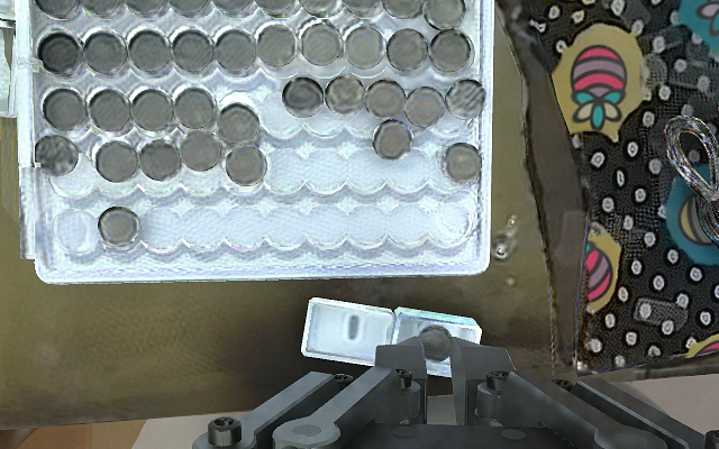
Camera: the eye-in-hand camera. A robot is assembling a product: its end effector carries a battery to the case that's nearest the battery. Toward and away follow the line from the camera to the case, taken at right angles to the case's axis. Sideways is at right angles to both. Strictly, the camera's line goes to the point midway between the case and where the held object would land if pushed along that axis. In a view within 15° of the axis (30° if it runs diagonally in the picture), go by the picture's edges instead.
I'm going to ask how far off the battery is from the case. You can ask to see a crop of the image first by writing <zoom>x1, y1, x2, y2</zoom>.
<zoom>330, 270, 490, 430</zoom>
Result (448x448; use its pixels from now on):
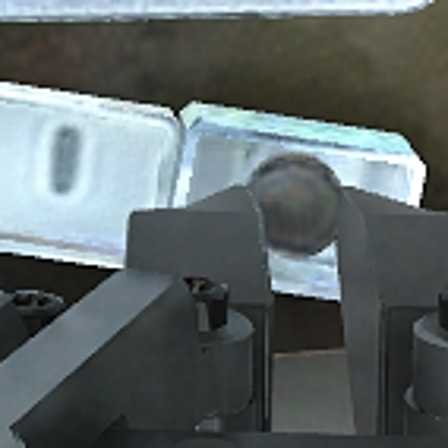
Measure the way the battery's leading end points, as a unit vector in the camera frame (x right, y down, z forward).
[0.05, -0.05, 1.00]
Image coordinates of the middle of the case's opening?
(294, 215)
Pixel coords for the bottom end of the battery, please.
(292, 201)
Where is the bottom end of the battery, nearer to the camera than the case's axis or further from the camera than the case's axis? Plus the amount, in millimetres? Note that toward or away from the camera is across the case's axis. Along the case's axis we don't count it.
2 mm nearer
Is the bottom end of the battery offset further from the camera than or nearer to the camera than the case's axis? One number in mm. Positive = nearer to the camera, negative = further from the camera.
2
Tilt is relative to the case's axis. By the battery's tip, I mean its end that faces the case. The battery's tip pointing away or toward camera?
away
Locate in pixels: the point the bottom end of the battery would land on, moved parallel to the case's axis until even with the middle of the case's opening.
(290, 196)
